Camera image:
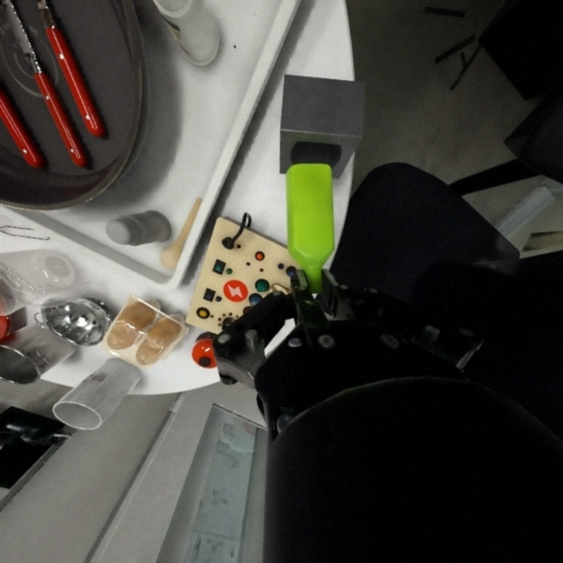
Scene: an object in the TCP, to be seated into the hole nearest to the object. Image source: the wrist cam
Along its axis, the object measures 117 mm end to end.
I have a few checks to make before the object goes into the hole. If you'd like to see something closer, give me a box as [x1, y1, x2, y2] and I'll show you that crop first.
[190, 50, 460, 320]
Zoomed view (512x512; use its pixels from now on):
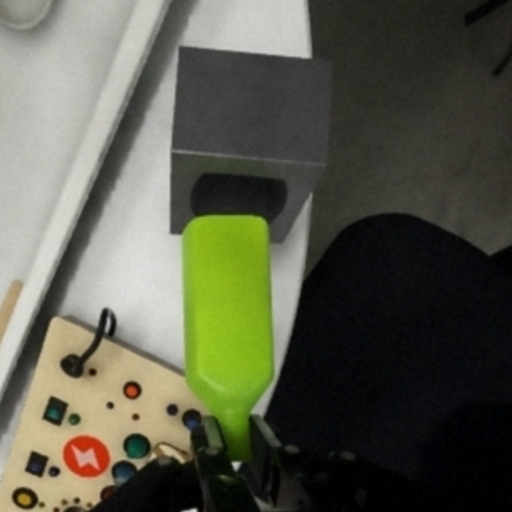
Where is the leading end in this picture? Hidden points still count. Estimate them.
[224, 236]
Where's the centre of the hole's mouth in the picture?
[237, 202]
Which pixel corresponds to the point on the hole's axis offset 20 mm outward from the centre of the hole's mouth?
[234, 239]
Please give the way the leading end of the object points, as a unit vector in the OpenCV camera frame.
[-0.02, -1.00, 0.08]
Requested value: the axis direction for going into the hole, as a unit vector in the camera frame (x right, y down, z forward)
[0.08, -1.00, 0.06]
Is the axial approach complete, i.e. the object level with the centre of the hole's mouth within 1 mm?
No
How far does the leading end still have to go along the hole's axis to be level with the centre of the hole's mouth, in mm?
16.3 mm
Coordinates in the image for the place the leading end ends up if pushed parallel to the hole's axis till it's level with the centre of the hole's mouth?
[226, 206]
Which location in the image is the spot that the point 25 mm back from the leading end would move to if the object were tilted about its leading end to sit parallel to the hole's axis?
[220, 282]
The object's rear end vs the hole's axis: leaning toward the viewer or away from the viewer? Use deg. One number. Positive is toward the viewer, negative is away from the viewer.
1
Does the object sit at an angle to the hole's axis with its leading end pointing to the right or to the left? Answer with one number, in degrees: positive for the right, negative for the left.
-6
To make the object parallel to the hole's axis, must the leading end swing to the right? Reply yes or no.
Yes
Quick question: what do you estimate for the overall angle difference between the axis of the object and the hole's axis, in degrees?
6
